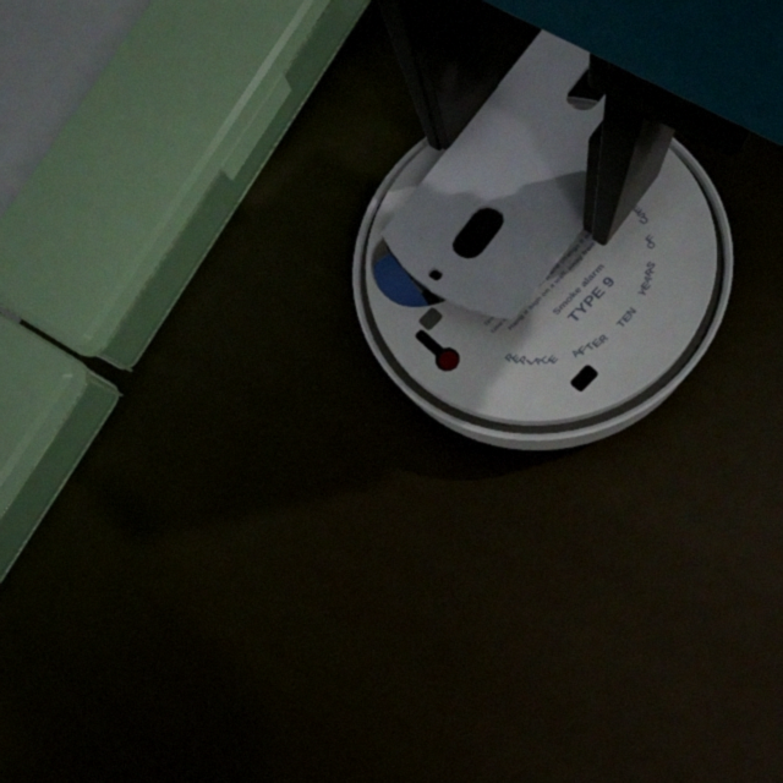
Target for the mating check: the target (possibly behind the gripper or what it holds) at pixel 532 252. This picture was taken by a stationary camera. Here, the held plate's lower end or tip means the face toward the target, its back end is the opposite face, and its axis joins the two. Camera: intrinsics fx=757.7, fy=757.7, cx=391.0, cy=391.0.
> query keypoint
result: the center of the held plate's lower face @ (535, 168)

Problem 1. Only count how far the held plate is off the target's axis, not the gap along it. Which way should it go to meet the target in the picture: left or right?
Left
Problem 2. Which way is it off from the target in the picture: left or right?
Right
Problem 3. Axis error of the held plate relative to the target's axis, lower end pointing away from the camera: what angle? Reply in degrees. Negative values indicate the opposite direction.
0
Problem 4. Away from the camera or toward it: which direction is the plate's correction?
Toward the camera.
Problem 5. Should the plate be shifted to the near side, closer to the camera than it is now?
Yes
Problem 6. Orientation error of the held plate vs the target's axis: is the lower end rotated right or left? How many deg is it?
0 deg
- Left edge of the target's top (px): (363, 266)
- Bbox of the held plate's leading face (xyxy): [442, 66, 627, 273]
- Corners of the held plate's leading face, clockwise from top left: (614, 66), (627, 73), (453, 273), (442, 265)
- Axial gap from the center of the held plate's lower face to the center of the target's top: 8 mm
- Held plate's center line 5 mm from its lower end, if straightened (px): (535, 158)
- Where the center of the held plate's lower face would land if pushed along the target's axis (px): (536, 185)
